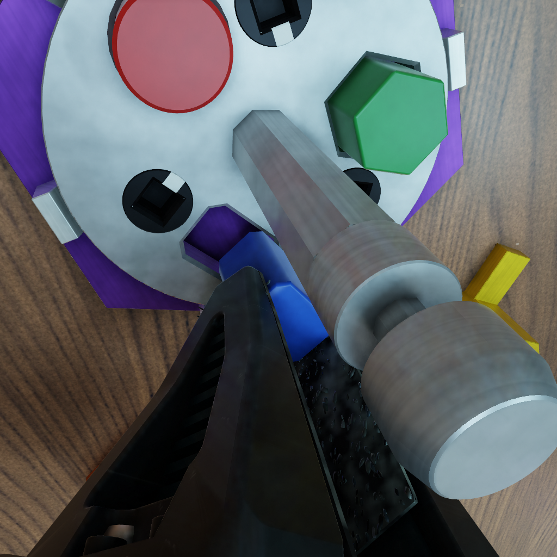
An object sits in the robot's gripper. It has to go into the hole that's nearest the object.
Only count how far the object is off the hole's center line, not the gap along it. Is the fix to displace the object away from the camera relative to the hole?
No
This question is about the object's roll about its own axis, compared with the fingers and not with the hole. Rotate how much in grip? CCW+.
+8°
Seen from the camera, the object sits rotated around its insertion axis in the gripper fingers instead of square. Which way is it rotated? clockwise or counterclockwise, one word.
clockwise
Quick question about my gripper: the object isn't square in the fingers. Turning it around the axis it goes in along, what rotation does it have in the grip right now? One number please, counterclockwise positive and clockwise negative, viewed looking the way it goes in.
-8°
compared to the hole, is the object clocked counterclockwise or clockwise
clockwise
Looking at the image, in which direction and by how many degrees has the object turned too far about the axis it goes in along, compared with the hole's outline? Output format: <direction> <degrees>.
clockwise 8
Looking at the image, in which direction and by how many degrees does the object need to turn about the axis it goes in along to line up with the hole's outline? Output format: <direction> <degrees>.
counterclockwise 8
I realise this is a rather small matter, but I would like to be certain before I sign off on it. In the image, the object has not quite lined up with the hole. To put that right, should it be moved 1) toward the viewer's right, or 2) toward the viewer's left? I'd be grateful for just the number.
2
